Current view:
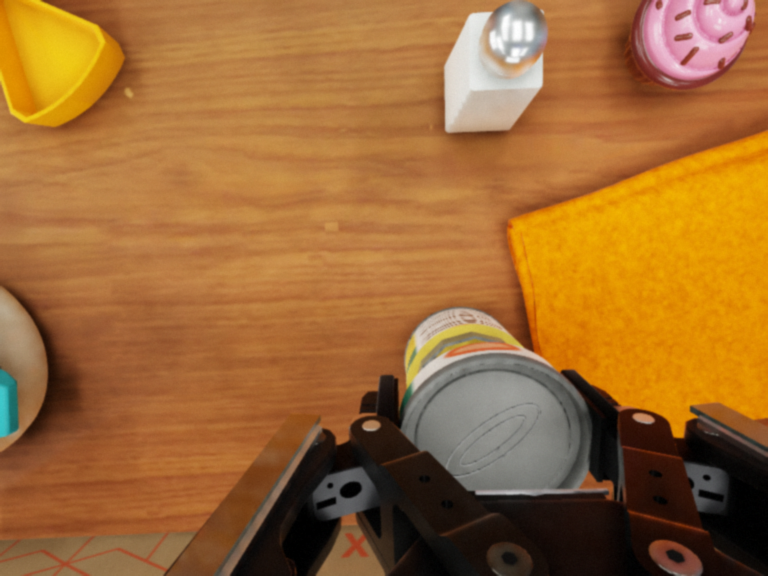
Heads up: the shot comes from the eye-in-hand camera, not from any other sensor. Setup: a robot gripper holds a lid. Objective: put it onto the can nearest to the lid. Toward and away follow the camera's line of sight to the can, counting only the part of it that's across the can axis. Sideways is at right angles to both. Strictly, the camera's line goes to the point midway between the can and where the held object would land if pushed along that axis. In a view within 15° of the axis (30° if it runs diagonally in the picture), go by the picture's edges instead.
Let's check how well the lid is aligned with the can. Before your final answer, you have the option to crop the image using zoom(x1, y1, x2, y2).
zoom(290, 260, 590, 560)
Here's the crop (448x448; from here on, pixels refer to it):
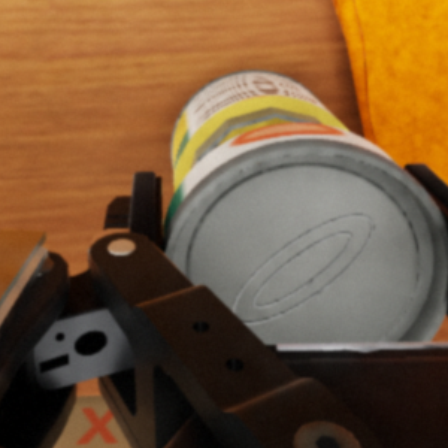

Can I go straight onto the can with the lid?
No. Swing the lid's back end 4 deg to the near side, pivoting on its leading end. Move the lid 1 mm right and 8 mm to the far side. Then slide it straight on.

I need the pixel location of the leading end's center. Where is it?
[292, 246]

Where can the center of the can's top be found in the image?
[276, 201]

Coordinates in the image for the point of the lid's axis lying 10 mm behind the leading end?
[302, 271]

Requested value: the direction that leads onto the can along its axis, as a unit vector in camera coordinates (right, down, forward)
[0.03, -0.14, 0.99]

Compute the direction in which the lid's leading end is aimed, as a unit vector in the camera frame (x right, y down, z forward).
[0.03, -0.22, 0.97]

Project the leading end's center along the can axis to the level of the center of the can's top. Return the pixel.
[262, 179]

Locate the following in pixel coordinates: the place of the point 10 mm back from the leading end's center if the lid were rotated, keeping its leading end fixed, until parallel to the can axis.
[301, 267]

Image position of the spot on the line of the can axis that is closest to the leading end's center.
[309, 274]
